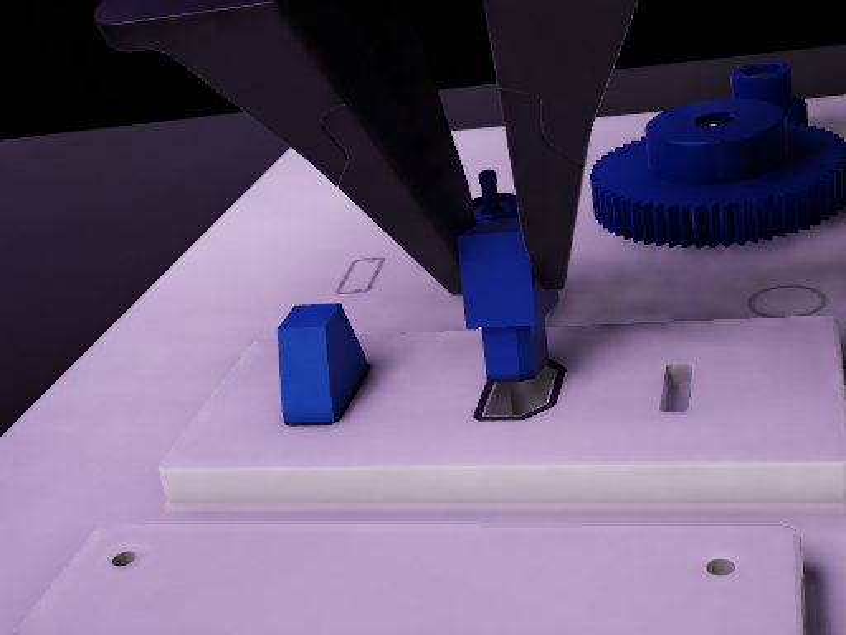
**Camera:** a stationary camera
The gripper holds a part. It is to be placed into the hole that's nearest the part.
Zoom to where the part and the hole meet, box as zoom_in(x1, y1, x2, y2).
zoom_in(380, 200, 710, 530)
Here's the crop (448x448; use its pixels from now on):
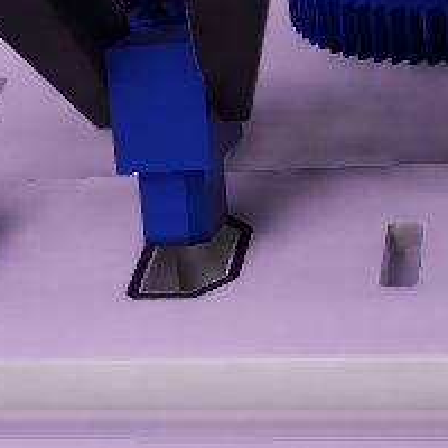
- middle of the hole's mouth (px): (192, 254)
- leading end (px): (189, 231)
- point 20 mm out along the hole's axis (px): (171, 116)
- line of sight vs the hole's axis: 61°
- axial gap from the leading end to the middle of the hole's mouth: 3 mm
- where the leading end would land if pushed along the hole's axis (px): (193, 253)

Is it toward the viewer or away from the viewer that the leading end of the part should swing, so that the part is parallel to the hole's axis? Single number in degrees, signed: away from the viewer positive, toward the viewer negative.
+15

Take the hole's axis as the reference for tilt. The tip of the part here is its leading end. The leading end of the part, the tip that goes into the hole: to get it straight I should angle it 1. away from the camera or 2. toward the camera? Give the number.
1

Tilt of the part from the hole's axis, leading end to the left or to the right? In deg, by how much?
left, 3°

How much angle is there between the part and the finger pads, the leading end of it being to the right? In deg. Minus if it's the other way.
0

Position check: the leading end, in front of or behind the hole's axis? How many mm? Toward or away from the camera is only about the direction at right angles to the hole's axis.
0 mm
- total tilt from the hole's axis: 15°
